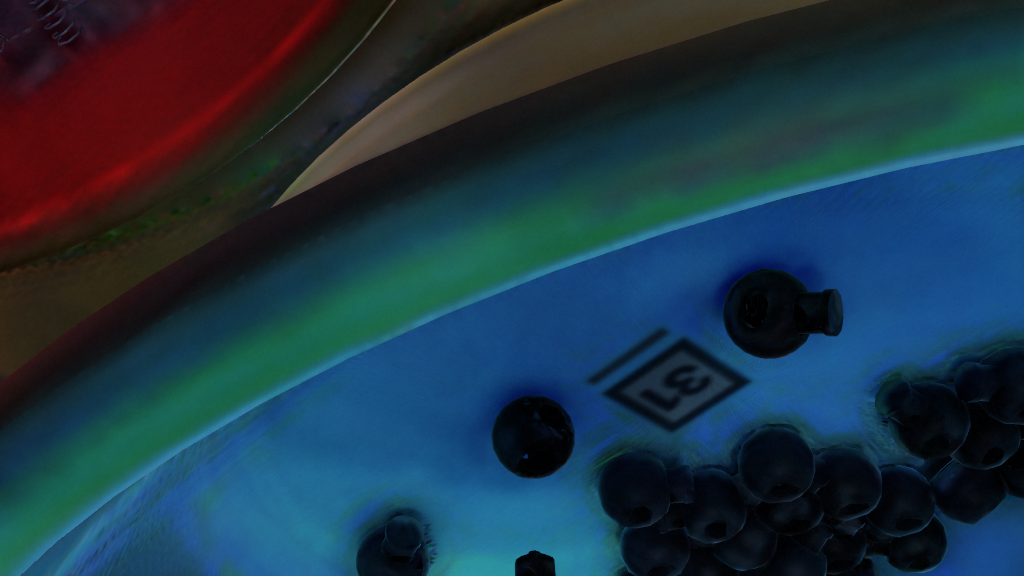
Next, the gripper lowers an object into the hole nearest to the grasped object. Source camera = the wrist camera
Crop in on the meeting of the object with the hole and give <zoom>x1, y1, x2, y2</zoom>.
<zoom>420, 406, 590, 576</zoom>
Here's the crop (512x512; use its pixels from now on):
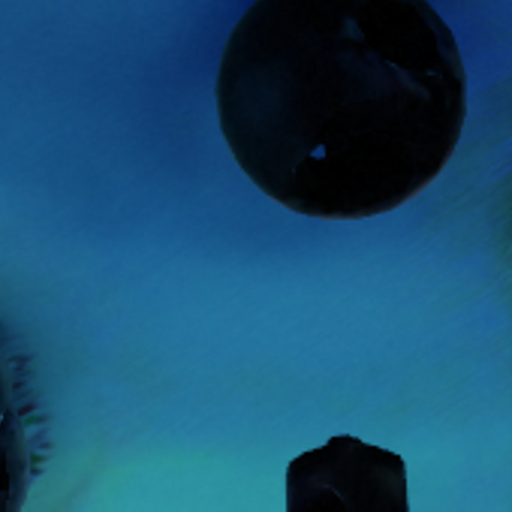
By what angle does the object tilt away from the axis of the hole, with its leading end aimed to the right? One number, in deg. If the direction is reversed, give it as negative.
6
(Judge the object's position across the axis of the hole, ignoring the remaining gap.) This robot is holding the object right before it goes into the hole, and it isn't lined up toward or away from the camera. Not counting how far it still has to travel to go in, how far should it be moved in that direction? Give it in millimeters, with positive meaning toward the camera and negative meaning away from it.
+5 mm
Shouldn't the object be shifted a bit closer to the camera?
Yes
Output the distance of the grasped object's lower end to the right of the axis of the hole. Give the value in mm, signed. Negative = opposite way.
-4
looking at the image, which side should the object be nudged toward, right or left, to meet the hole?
right
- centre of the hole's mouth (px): (355, 172)
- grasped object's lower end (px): (343, 442)
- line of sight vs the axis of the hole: 56°
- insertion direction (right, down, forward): [-0.14, -0.72, 0.68]
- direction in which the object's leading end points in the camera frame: [-0.04, -0.76, 0.64]
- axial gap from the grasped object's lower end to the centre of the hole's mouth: 18 mm
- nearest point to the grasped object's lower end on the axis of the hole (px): (398, 397)
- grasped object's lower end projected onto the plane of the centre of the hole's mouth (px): (304, 218)
